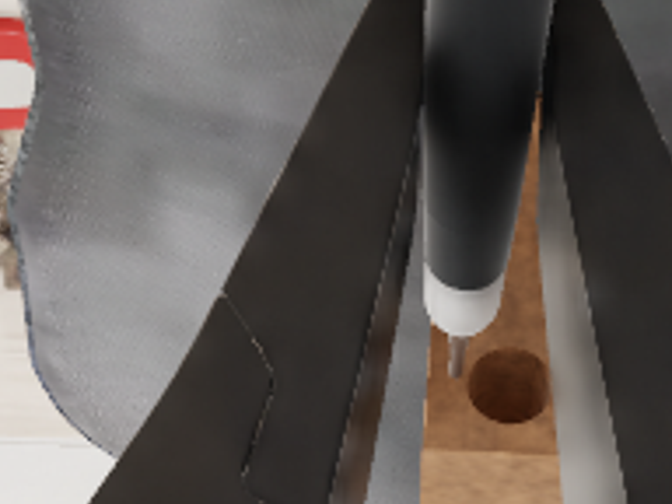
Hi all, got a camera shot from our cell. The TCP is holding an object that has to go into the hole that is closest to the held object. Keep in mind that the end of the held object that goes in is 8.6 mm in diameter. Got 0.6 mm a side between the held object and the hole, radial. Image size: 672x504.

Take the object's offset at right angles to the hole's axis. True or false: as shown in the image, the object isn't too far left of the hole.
False

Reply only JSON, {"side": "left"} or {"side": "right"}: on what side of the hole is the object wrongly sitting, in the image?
{"side": "left"}

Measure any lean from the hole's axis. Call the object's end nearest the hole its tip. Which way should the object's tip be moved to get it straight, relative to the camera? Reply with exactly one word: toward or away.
toward

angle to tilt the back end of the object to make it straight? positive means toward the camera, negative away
-3.8°

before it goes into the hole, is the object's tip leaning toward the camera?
no
